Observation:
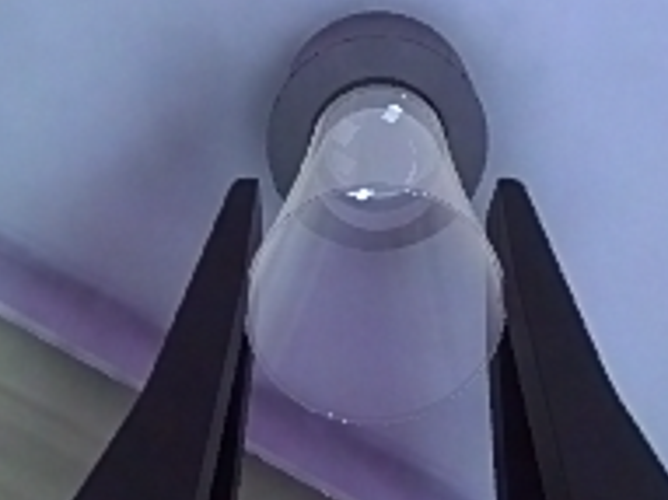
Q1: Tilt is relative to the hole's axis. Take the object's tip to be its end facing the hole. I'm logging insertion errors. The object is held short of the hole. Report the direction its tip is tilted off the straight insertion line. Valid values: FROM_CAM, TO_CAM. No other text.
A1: TO_CAM
